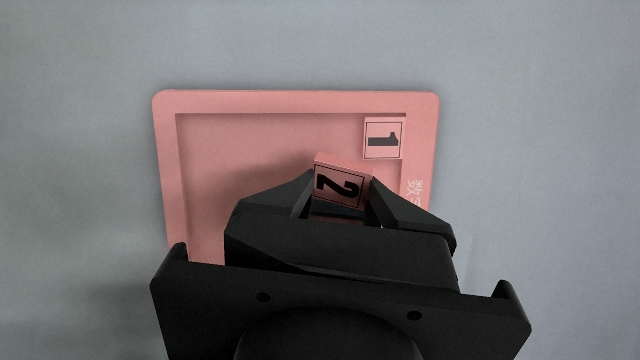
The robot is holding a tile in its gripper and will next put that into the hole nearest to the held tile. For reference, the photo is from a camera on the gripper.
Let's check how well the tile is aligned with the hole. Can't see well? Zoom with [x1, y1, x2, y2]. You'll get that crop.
[280, 120, 400, 240]
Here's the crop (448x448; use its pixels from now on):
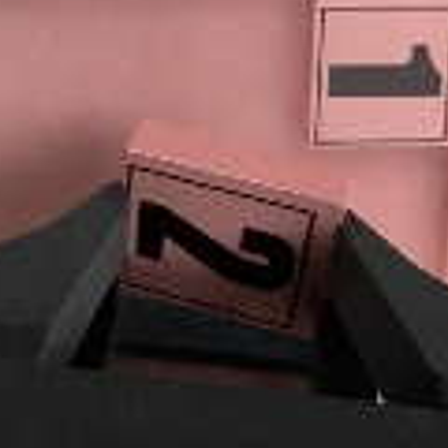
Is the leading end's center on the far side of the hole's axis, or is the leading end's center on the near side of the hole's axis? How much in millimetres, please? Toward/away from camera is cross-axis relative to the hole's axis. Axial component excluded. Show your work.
Leading end at [218, 297], hole at [209, 335]
Gap along the axis ≈ 6.8 mm
Pushed straight in, it lands at [213, 324]
Its miss has a component of 11.3 px to the far side
Scale that way ≈ 5.29 px/mm
Offset = 11.3 / 5.29 = 2.1 mm
So: far side, 2.1 mm
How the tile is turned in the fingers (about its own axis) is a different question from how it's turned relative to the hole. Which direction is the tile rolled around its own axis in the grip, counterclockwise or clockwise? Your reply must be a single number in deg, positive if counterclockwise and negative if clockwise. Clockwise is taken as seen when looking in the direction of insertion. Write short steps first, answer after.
Across its leading end, its midline runs from [122, 271] to [316, 324]
Square in the fingers, that would run from [118, 285] to [318, 309]
So it's rolled about 11° clockwise
So: -11
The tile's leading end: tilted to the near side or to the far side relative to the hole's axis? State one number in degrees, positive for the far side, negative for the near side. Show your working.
Leading end at [218, 297]
30 mm back along its center line: [240, 159]
If it were straight, that would be at [242, 160]
The difference has a component of 1.1 px to the far side
At about 5.48 px/mm, that's 1.1 / 5.48 = 0.2 mm
Its tail end leans asin(0.2 / 30) = 0° that way
So: 0
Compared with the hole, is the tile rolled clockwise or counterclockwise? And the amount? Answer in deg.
clockwise, 11°
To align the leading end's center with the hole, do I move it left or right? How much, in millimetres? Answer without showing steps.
left, 0.4 mm
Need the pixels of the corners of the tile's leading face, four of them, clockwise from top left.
[129, 255], [321, 307], [311, 341], [116, 287]
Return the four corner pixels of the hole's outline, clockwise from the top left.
[100, 292], [323, 318], [322, 379], [91, 352]
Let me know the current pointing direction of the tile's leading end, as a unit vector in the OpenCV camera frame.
[-0.06, 0.65, 0.76]
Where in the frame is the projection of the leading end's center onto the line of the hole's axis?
[214, 308]
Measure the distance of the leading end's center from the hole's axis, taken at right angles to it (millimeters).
2.2 mm
